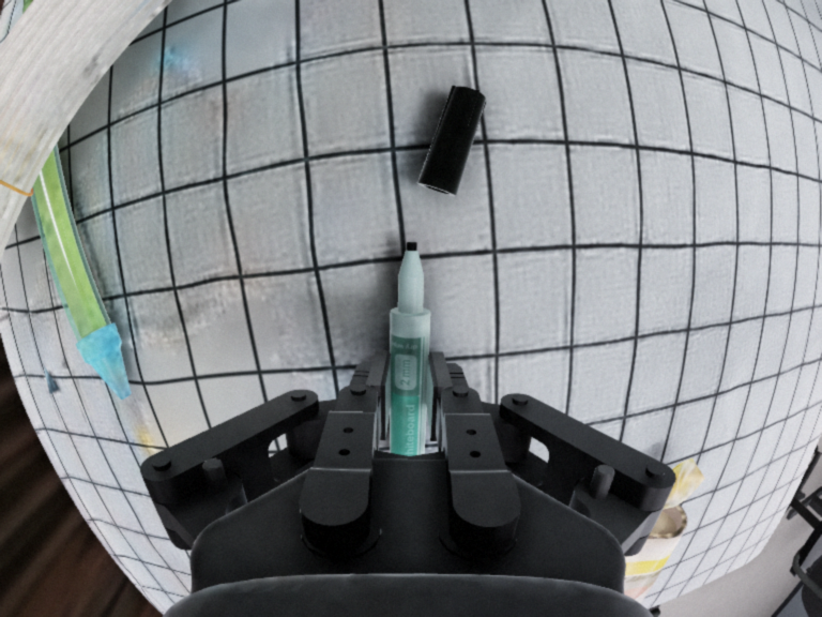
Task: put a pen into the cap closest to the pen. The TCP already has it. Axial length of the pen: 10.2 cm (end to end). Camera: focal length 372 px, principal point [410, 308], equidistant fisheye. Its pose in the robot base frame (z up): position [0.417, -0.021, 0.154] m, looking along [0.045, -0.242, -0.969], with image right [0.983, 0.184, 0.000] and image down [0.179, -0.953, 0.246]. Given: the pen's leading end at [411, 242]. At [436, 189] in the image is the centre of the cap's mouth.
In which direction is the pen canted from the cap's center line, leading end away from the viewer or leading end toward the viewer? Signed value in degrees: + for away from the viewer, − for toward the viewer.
0

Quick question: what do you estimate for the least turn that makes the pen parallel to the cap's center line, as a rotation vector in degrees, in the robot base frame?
[1, 0, -17]

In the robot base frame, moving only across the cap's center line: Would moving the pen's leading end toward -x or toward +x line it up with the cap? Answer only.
+x

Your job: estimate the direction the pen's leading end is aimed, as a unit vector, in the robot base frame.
[-0.16, 0.99, -0.01]

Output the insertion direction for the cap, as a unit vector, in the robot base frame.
[0.13, 0.99, 0.00]

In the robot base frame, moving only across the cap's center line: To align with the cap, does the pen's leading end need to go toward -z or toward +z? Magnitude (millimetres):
Unclear from this view: probably between 3.0 mm -z and 15.0 mm +z. I'd look again from closer, or from another side.

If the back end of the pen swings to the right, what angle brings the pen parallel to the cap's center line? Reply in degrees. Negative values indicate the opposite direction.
-17

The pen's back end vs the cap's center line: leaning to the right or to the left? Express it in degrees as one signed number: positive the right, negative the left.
17

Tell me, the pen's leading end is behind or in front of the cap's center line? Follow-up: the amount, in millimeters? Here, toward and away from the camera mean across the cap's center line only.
Hard to tell from this view: somewhere between 8.0 mm in front and 11.0 mm behind. I'd look again from closer, or from another side.
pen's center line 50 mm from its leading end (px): [409, 363]
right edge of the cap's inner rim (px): [449, 194]
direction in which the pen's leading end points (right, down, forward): [0.02, -0.97, -0.23]
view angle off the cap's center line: 85°
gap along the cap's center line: 22.3 mm
